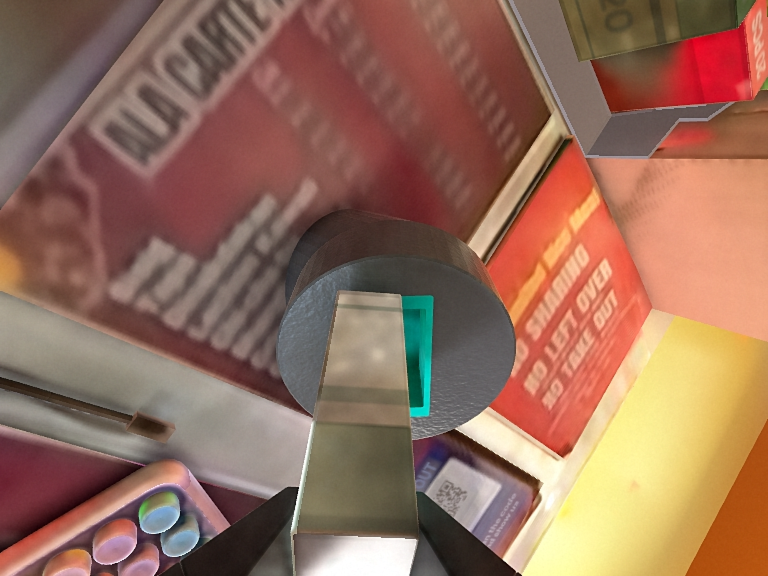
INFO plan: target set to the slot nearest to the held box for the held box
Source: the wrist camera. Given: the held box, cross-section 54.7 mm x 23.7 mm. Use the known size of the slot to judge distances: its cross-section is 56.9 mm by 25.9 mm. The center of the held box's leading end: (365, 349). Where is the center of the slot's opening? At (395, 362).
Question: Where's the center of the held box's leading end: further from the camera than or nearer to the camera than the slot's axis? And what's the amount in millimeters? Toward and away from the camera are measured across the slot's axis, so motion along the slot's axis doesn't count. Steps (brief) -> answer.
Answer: Leading end at (365, 349), slot at (395, 362)
Gap along the axis ≈ 10.9 mm
Pushed straight in, it lands at (366, 333)
Its miss has a component of 28.9 px nearer to the camera
Scale that way ≈ 1.8 px/mm
Offset = 28.9 / 1.8 = 16.1 mm
Answer: Nearer, 16.1 mm

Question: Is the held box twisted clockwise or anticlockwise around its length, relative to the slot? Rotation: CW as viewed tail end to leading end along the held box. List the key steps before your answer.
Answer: Across its leading end, its midline runs from (335, 347) to (394, 351)
Matched to the slot, that would run from (335, 350) to (394, 348)
So it's rolled about 7° clockwise
Answer: Clockwise

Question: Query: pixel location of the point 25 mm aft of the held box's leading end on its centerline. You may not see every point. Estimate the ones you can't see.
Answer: (362, 396)

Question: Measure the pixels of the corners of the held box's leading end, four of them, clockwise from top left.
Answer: (337, 289), (401, 293), (388, 400), (334, 396)

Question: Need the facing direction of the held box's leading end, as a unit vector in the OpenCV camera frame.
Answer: [0.00, -0.51, 0.86]

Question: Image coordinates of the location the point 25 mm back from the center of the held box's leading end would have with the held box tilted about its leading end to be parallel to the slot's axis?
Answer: (362, 395)
